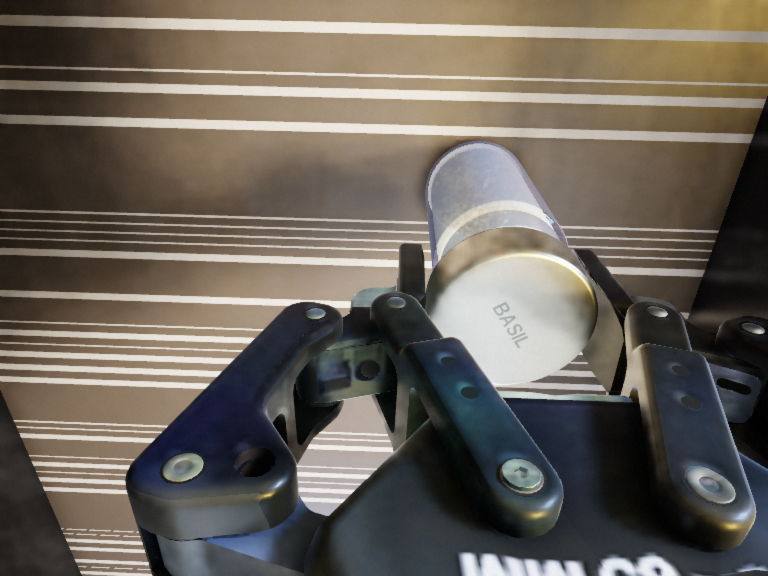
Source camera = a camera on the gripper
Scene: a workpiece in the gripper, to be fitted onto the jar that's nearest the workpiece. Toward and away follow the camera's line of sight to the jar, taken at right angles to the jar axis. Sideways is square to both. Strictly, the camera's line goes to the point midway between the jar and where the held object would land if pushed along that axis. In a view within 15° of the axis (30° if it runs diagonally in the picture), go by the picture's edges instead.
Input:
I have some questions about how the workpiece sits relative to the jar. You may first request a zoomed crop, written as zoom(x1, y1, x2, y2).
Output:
zoom(330, 110, 650, 430)
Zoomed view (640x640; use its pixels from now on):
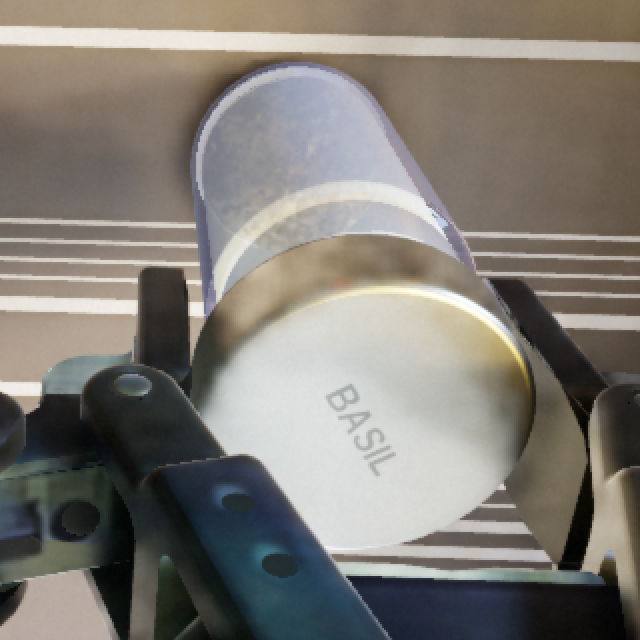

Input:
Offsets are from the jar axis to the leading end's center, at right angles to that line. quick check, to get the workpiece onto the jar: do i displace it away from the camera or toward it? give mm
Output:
away from the camera, 2.9 mm

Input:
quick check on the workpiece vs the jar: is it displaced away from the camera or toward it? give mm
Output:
toward the camera, 2.9 mm

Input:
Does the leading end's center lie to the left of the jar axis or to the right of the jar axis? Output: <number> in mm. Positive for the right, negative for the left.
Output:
-1.9

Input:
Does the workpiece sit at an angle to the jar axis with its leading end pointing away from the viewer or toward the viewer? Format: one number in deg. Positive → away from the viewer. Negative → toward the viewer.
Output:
-4

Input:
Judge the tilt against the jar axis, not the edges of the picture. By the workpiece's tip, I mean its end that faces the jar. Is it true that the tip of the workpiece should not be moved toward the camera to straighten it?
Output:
Yes
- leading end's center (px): x=347, y=371
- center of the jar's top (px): x=342, y=315
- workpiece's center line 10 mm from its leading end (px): x=359, y=413
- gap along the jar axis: 21.3 mm
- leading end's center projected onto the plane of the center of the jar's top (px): x=325, y=303
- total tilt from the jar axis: 4 deg
